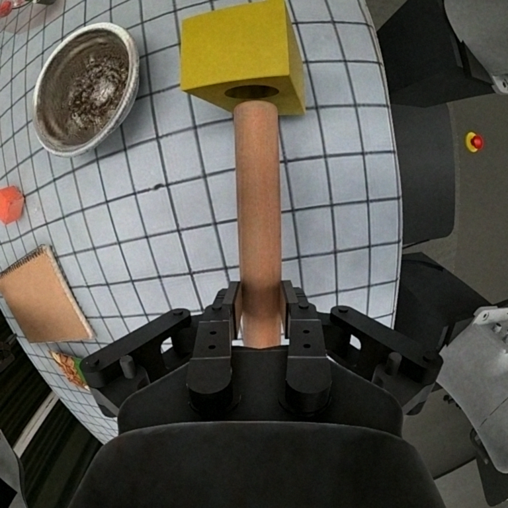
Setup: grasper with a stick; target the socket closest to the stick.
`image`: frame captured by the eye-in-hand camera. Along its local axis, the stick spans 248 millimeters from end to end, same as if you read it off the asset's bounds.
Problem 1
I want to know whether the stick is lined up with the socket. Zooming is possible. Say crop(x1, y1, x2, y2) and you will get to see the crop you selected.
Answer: crop(170, 30, 350, 210)
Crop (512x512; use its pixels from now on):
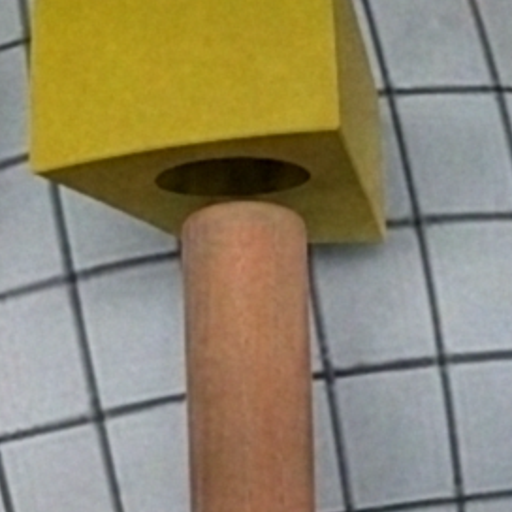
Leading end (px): (242,217)
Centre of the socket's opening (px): (232,178)
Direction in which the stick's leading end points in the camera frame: [-0.03, -0.98, -0.22]
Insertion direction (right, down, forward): [-0.03, -0.94, -0.35]
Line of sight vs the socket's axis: 73°
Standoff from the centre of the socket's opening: 7.0 mm
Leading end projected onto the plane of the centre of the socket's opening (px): (241,188)
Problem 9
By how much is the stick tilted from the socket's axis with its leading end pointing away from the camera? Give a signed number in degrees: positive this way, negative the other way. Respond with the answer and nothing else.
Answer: 8
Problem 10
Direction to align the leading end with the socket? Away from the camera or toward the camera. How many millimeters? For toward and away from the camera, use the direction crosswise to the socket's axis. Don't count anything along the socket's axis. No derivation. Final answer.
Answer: 8.3 mm toward
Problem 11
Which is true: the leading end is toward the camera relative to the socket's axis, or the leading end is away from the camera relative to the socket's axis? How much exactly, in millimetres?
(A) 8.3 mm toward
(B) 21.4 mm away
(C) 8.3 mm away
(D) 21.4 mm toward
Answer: C
